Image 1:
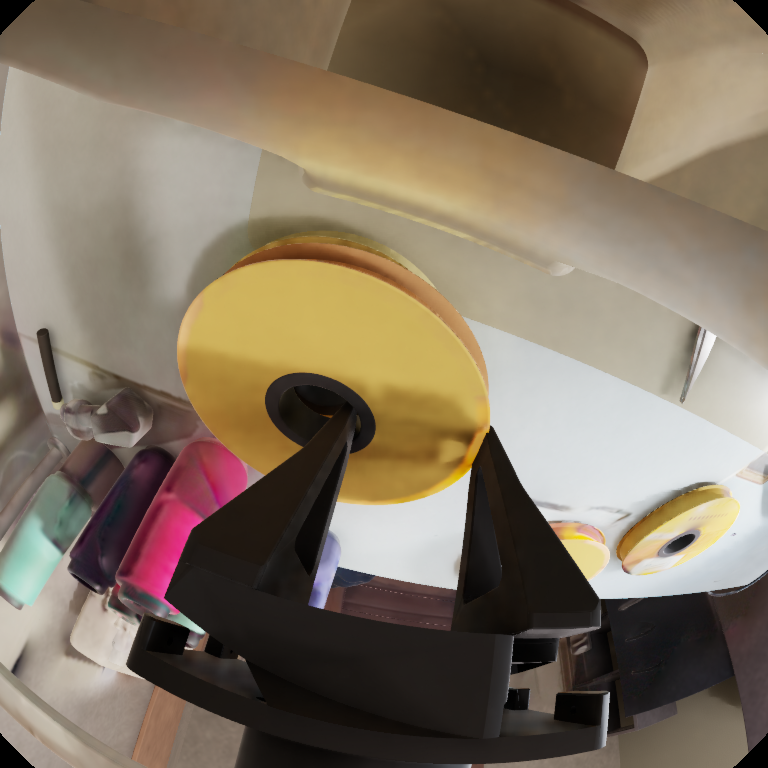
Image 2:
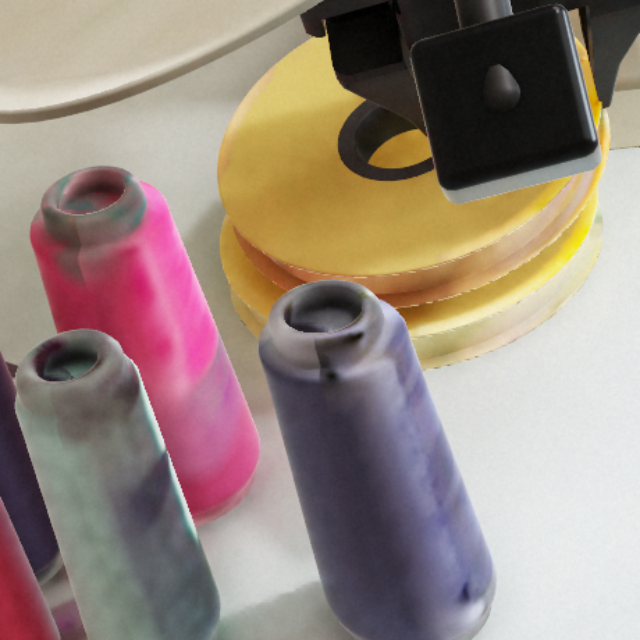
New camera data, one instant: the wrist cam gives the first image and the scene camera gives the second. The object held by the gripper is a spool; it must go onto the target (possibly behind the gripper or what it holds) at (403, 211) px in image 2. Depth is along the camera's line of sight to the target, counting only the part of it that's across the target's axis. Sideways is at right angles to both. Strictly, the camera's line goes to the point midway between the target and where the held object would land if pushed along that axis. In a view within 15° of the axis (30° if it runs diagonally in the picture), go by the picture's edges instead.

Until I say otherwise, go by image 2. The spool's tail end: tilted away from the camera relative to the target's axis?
No
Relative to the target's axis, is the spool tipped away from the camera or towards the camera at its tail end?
Towards
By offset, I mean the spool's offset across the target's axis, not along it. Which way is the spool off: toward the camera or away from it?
Away from the camera, 3.5 mm.
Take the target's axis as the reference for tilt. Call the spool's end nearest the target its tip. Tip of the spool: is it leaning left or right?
Right.
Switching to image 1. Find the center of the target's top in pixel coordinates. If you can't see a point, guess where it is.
(322, 377)
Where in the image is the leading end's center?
(330, 390)
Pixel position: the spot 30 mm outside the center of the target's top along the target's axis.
(303, 421)
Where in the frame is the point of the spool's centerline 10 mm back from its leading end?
(323, 408)
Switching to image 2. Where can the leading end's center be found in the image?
(415, 165)
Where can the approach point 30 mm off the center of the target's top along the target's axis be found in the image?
(386, 137)
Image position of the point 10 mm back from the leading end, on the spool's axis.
(408, 143)
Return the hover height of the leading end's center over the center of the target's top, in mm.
14.0
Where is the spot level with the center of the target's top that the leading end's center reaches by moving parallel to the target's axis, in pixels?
(423, 200)
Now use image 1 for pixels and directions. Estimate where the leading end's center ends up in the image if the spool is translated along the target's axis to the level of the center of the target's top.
(337, 372)
